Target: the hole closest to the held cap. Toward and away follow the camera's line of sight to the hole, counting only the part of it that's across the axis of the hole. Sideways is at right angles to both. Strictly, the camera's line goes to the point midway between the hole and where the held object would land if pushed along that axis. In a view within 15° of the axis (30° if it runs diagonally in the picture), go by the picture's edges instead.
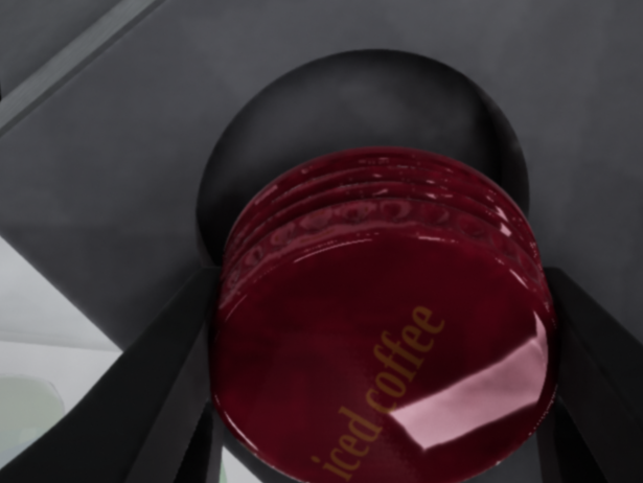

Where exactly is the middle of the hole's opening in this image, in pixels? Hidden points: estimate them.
(368, 215)
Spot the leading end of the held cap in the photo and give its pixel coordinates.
(380, 272)
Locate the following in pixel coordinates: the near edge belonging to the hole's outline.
(296, 67)
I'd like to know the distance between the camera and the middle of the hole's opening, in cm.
11.4 cm
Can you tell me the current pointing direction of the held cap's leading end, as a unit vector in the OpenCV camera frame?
[-0.01, -0.42, 0.91]
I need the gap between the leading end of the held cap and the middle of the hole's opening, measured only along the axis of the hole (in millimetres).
5.2 mm
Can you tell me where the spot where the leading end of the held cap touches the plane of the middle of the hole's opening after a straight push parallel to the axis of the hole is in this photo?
(371, 253)
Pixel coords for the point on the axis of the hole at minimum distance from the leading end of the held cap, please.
(377, 232)
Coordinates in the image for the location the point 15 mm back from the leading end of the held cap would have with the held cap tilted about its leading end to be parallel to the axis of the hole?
(410, 335)
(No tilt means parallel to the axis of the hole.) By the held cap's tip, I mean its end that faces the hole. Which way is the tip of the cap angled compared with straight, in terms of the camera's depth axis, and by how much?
Toward the camera, 8.5°
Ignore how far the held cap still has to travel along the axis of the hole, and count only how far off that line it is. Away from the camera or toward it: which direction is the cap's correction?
Toward the camera.
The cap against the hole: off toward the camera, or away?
away
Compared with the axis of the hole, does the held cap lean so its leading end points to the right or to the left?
right
